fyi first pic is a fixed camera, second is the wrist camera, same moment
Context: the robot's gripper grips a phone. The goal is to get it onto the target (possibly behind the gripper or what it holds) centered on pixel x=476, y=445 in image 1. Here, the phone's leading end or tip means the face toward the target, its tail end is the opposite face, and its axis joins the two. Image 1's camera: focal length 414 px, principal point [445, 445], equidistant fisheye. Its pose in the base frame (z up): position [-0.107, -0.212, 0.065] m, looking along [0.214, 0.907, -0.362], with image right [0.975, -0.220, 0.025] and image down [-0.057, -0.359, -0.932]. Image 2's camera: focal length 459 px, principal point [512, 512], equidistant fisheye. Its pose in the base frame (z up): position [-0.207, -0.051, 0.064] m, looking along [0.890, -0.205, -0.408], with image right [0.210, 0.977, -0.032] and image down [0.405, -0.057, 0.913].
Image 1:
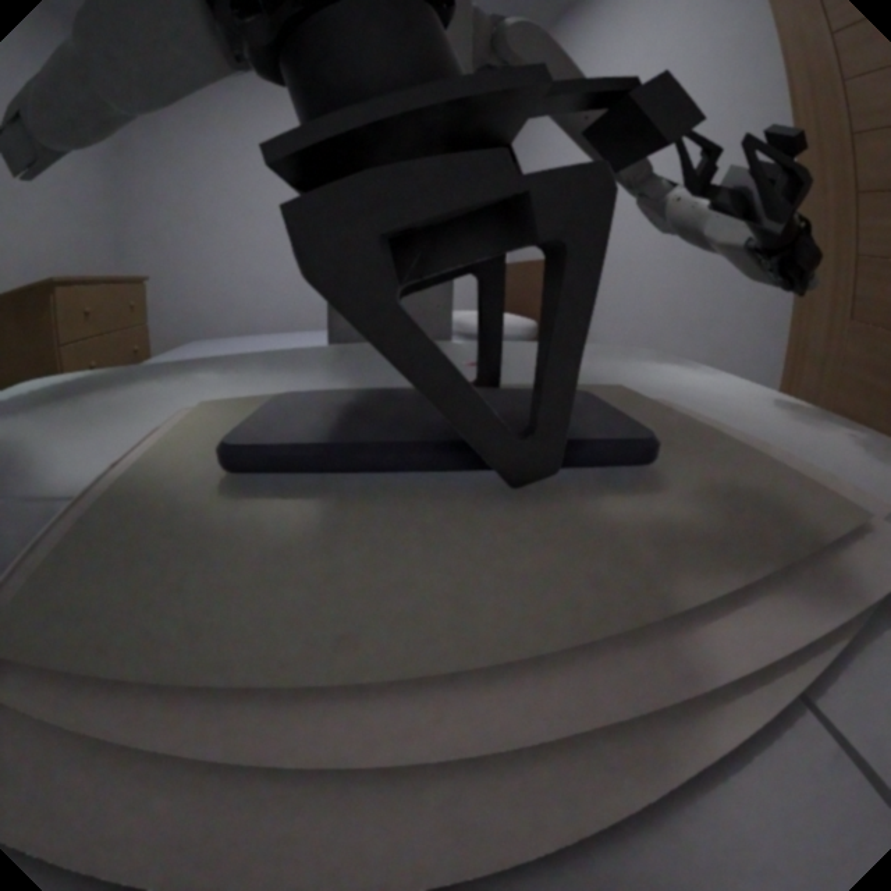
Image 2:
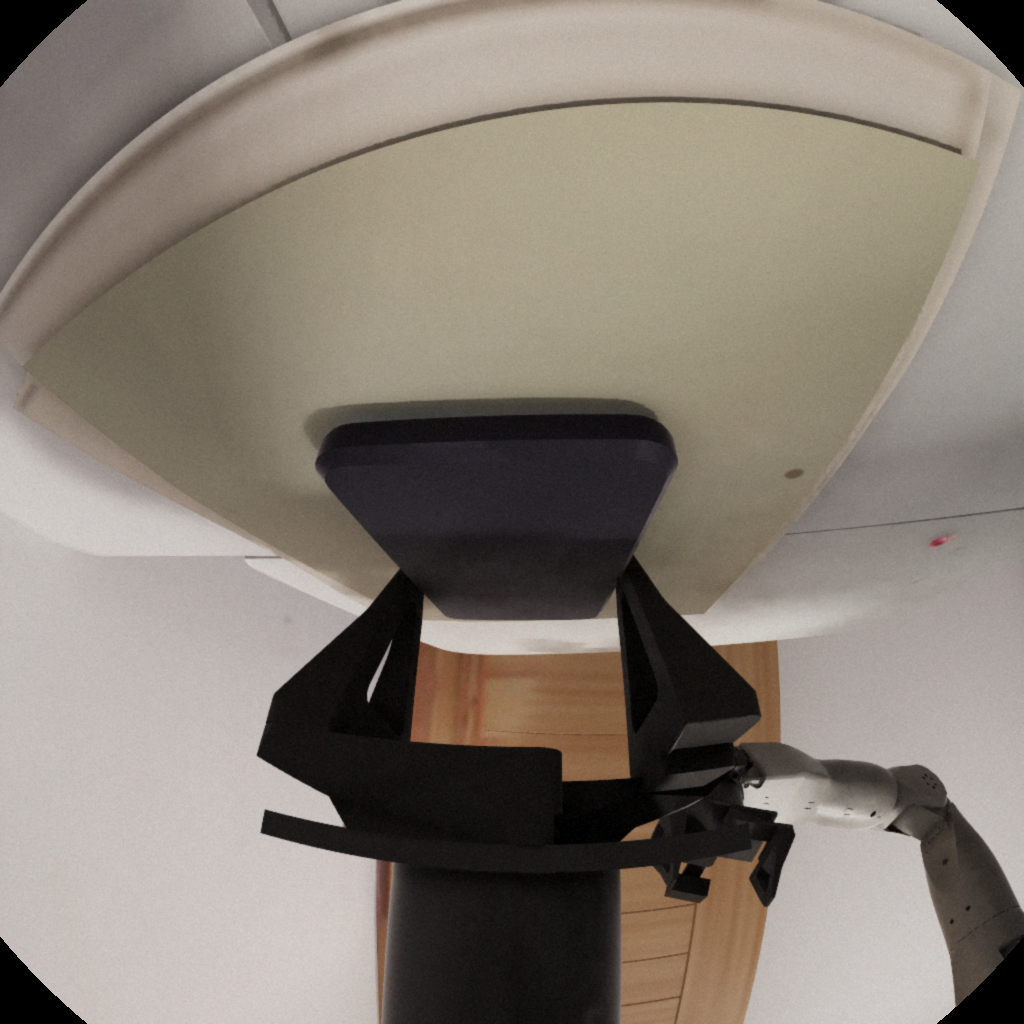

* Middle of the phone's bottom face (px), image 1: [439, 434]
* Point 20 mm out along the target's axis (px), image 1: [479, 389]
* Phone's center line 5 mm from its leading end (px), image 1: [439, 420]
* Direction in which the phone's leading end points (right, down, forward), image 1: [-0.01, 0.94, 0.35]
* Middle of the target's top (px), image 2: [506, 550]
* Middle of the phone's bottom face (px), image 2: [511, 547]
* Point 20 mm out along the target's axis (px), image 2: [504, 609]
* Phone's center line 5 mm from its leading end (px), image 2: [511, 563]
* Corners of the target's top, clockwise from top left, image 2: [18, 371], [985, 165], [704, 613], [413, 620]
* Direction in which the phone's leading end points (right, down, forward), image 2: [0.02, -0.91, 0.42]
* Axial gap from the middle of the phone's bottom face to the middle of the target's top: 3.3 mm
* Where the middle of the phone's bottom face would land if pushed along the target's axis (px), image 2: [512, 537]
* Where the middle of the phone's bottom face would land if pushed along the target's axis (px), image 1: [439, 443]

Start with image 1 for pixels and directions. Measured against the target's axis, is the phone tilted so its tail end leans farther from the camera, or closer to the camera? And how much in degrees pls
Farther, 1°

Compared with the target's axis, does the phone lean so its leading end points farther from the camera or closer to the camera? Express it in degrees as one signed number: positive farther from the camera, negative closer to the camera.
-1

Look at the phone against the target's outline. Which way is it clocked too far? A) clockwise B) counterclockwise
A

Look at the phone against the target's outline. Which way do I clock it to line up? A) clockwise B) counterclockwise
B

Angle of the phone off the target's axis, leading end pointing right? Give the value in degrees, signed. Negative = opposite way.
1

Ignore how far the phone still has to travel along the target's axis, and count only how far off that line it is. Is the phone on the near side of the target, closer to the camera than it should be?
No

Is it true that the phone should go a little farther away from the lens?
No
